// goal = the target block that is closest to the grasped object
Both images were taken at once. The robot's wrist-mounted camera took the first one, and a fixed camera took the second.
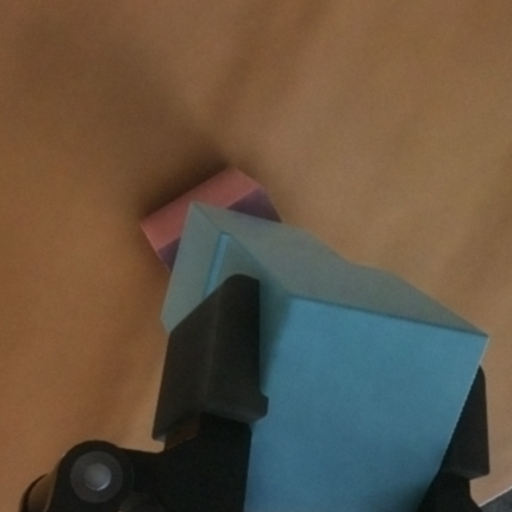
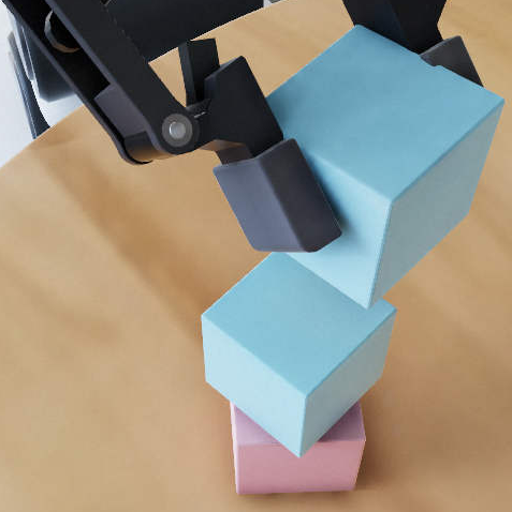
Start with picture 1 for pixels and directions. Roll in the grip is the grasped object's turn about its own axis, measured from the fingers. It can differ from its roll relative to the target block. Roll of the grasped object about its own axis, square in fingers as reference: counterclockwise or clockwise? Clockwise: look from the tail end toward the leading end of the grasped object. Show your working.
Across its leading end, its midline runs from (266, 417) to (316, 253)
Square in the fingers, that would run from (254, 415) to (327, 257)
So it's rolled about 8° counterclockwise
So: counterclockwise
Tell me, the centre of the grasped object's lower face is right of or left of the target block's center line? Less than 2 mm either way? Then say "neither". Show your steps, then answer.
Leading end at (290, 338), target block at (270, 315)
Gap along the axis ≈ 29.5 mm
Pushed straight on, it lands at (243, 283)
Its miss has a component of 24.4 px left
Scale that way ≈ 4.7 px/mm
Offset = 24.4 / 4.7 = 5.2 mm
So: left
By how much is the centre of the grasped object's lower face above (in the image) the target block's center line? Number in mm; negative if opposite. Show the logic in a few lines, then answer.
Leading end at (290, 338), target block at (270, 315)
Gap along the axis ≈ 29.5 mm
Pushed straight on, it lands at (243, 283)
Its miss has a component of 35.5 px up in the image
Scale that way ≈ 4.5 px/mm
Offset = 35.5 / 4.5 = 7.9 mm
So: 7.9
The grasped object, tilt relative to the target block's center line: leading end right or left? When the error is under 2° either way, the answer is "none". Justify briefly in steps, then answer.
Leading end at (290, 338)
30 mm back along its center line: (362, 422)
If it were straight, that would be at (364, 424)
The difference has a component of 2.1 px left
At about 7.16 px/mm, that's 2.1 / 7.16 = 0.3 mm
Its tail end leans asin(0.3 / 30) = 1° that way, so its leading end points right
So: none
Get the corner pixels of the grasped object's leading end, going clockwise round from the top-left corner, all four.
(228, 232), (394, 272), (342, 425), (180, 407)
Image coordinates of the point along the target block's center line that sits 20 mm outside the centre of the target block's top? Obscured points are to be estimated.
(301, 352)
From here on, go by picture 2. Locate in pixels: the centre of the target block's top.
(298, 311)
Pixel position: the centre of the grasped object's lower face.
(354, 219)
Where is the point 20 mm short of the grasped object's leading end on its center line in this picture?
(366, 147)
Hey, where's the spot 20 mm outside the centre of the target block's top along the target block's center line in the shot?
(302, 256)
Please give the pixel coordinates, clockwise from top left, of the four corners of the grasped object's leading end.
(242, 224), (341, 139), (469, 214), (368, 312)
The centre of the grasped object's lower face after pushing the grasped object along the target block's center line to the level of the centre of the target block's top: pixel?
(341, 304)
